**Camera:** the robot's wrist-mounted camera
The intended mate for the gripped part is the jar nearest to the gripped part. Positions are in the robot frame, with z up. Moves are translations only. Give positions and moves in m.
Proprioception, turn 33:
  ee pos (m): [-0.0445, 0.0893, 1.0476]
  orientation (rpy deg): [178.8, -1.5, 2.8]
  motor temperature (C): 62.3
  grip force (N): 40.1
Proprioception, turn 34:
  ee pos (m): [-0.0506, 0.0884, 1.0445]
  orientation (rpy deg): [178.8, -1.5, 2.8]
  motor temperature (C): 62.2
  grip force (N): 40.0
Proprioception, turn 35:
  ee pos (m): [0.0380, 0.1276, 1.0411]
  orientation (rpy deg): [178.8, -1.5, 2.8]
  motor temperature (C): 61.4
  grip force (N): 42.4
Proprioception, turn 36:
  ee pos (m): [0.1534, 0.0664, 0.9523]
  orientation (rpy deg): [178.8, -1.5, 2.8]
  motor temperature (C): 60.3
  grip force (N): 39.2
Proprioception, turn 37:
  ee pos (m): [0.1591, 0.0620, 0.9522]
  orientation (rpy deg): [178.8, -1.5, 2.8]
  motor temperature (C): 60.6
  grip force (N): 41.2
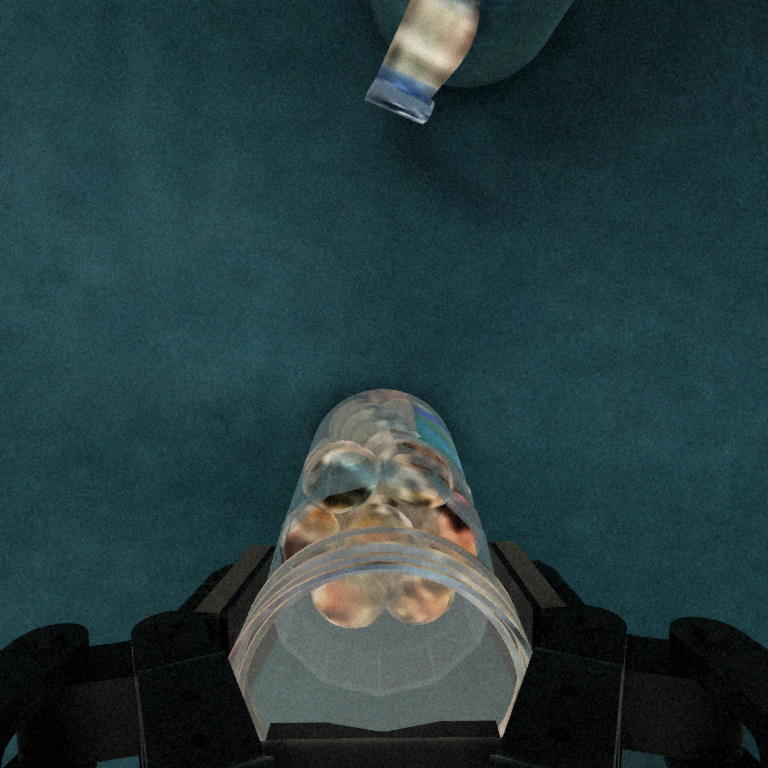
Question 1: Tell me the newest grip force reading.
41.2 N
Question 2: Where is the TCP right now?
[0.1591, 0.0620, 0.9522]
